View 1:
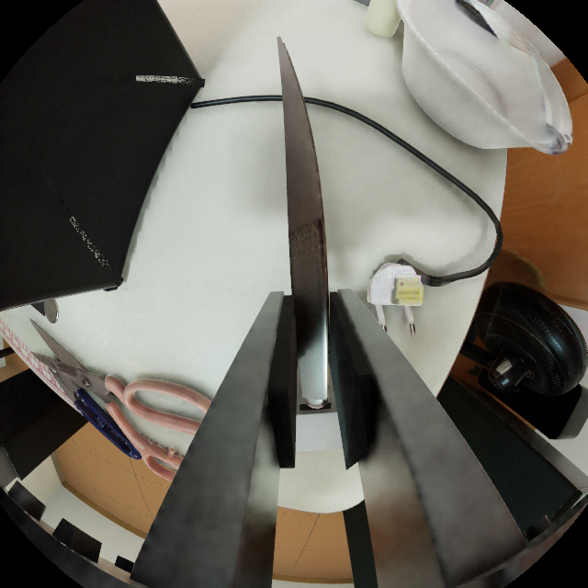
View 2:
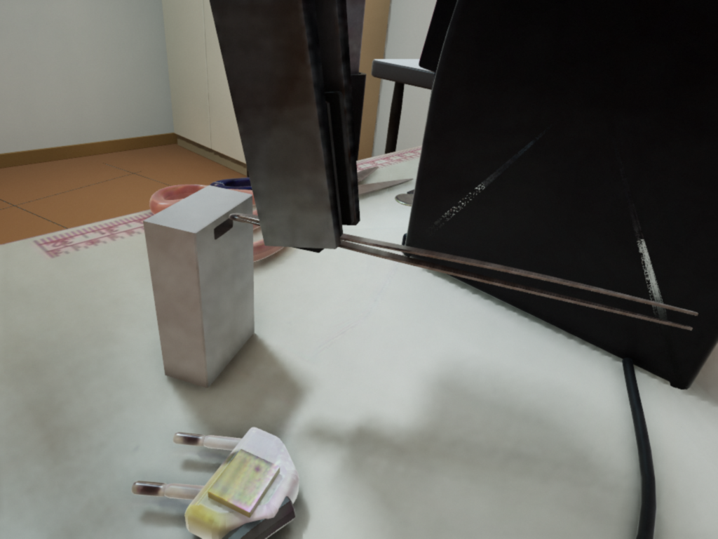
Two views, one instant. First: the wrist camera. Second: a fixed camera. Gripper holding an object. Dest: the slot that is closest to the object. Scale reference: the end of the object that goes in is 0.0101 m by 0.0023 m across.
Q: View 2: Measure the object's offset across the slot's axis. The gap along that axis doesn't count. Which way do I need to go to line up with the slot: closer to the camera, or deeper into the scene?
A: Deeper into the scene.
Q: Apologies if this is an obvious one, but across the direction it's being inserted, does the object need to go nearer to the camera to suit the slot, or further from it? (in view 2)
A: further
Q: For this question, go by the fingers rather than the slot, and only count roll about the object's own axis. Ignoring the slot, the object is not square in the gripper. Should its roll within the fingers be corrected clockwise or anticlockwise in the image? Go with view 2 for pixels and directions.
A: Anticlockwise
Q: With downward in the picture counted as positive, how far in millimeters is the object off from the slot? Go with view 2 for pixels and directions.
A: -4.9 mm
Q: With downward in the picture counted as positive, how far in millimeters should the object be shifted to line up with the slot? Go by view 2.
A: +4.9 mm
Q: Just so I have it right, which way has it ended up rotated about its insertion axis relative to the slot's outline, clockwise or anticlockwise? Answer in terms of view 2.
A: Clockwise
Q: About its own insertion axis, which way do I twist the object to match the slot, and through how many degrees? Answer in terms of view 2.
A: Counterclockwise, through 19 degrees.
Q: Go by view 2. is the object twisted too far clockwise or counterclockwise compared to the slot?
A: clockwise
